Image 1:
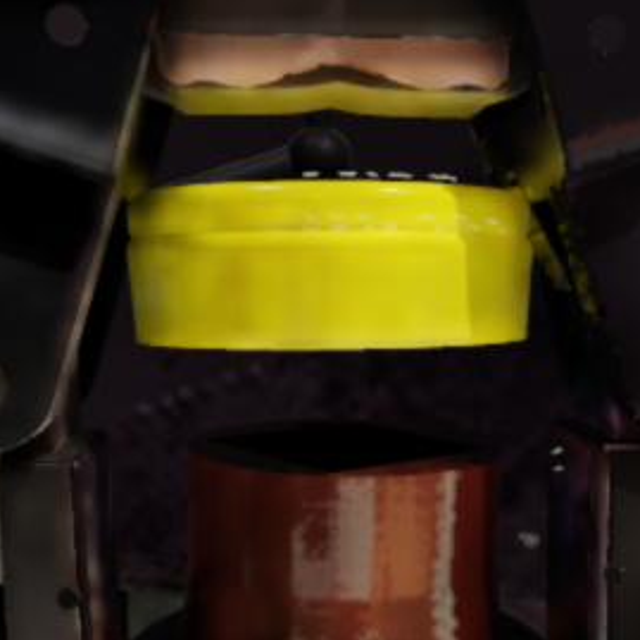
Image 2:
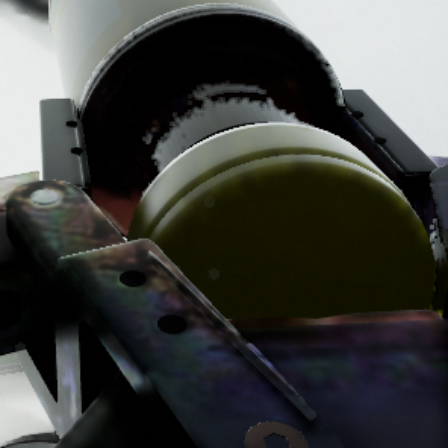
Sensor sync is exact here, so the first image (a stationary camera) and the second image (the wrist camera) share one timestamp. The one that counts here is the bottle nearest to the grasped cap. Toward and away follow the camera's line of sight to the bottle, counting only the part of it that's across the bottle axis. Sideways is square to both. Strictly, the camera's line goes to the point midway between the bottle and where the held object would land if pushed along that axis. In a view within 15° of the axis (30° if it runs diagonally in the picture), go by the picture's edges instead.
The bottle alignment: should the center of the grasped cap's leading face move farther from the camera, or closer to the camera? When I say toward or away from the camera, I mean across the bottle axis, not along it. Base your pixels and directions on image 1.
Closer
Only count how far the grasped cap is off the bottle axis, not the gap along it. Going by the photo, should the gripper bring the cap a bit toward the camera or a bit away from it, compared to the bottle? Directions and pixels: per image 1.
A bit toward the camera, 1 mm.
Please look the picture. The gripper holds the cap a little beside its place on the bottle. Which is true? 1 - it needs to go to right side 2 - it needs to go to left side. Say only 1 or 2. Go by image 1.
1
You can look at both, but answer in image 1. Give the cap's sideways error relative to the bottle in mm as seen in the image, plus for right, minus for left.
-1 mm
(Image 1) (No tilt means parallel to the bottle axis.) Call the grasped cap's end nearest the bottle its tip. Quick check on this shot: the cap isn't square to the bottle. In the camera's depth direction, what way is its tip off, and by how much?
Toward the camera, 2.4°
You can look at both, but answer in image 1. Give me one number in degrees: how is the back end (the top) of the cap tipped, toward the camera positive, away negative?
-2.4°
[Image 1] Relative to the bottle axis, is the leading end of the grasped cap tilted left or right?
Right
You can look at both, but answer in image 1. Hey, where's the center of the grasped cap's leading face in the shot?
[334, 337]
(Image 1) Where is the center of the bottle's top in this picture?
[345, 444]
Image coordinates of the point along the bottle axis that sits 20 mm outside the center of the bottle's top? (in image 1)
[348, 247]
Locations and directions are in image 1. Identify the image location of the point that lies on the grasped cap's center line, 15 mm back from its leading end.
[331, 187]
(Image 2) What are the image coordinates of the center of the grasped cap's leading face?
[261, 247]
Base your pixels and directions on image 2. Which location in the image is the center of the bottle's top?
[248, 215]
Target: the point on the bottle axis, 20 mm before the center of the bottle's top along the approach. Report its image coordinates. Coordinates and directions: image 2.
[288, 293]
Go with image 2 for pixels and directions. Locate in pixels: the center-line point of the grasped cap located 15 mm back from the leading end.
[290, 309]
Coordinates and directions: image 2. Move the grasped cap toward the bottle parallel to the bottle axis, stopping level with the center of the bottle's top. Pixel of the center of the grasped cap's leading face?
[241, 208]
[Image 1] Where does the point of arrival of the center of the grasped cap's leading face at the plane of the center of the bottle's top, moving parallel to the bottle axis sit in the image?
[332, 441]
